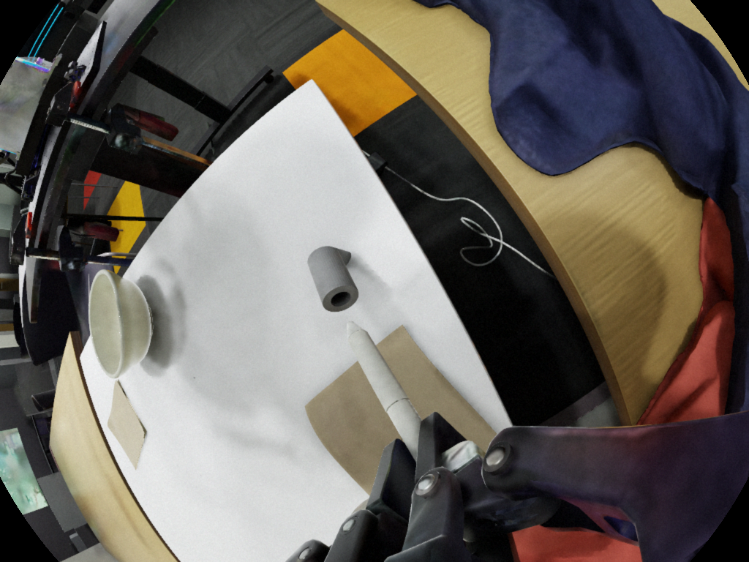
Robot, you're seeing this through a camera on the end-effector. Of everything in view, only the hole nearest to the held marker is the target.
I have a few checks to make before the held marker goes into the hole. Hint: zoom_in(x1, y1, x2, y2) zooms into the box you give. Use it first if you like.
zoom_in(270, 260, 440, 430)
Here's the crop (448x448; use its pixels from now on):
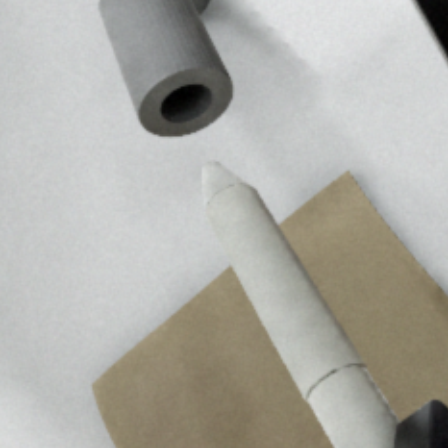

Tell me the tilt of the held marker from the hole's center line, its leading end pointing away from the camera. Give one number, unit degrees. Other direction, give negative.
9

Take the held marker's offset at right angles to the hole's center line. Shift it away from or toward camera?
Away

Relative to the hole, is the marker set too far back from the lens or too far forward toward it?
Too far forward toward the lens, 8.7 mm.
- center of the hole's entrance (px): x=186, y=103
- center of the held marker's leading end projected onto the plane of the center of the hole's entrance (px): x=173, y=81
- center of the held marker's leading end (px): x=210, y=165
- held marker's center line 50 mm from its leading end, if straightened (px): x=318, y=399
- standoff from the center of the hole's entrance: 23.1 mm
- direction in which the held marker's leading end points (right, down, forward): [-0.42, -0.54, 0.73]

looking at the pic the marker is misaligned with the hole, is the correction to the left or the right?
to the right

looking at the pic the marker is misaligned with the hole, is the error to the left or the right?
to the left
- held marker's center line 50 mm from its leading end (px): x=331, y=374

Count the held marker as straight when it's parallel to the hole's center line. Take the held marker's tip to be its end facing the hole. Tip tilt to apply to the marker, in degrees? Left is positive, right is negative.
-4°

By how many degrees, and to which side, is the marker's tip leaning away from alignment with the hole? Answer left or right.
4 degrees, left
